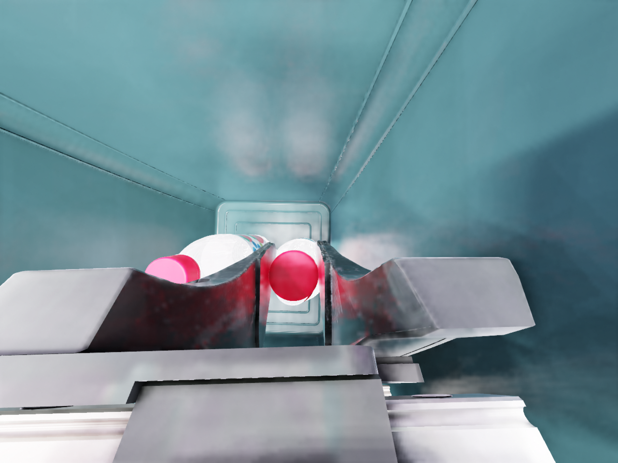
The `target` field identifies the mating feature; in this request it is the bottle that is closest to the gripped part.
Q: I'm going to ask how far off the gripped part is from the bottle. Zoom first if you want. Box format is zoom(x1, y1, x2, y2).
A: zoom(230, 230, 330, 330)
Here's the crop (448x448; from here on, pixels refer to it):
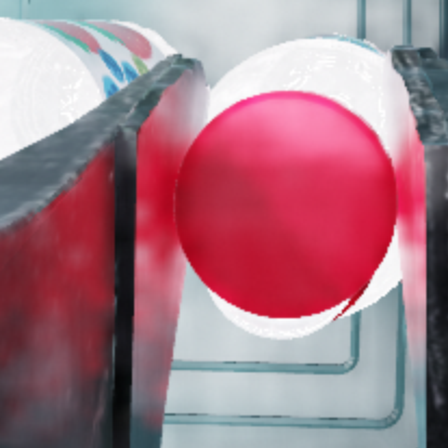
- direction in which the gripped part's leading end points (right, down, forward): [0.02, 0.12, 0.99]
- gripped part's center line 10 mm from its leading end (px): [286, 201]
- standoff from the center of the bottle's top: 3.2 mm
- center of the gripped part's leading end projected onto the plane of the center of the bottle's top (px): [294, 190]
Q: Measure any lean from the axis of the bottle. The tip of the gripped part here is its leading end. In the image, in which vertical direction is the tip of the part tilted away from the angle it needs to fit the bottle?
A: Down
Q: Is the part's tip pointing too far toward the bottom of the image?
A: Yes
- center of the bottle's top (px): [280, 259]
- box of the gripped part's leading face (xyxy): [189, 89, 397, 302]
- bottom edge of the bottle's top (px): [280, 340]
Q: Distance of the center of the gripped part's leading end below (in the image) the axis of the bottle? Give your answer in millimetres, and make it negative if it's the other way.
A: -10.7
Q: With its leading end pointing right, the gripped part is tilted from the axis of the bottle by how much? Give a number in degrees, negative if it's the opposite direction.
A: 0
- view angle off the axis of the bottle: 16 deg
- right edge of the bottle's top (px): [361, 259]
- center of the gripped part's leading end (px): [293, 194]
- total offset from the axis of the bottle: 10.9 mm
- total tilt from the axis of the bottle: 5 deg
